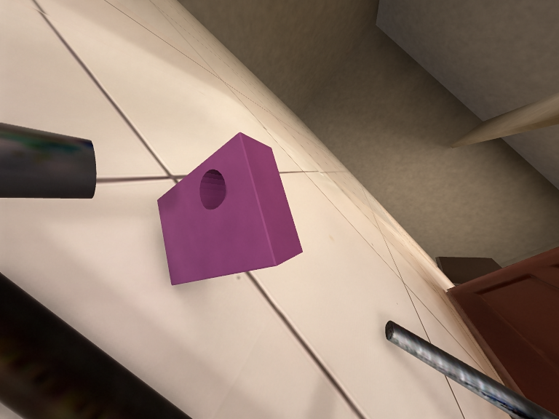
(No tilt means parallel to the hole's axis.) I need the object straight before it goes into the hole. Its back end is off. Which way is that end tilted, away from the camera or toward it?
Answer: Away from the camera.
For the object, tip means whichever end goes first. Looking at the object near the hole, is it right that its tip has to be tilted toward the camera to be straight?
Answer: No
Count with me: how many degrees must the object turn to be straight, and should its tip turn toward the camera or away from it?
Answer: 2.6 degrees, away from the camera.
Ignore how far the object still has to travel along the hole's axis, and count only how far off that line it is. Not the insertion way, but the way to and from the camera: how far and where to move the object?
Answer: 10 mm closer to the camera
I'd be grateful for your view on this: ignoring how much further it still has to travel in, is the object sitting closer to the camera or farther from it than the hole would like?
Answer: farther
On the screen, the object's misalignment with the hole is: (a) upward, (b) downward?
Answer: (a) upward
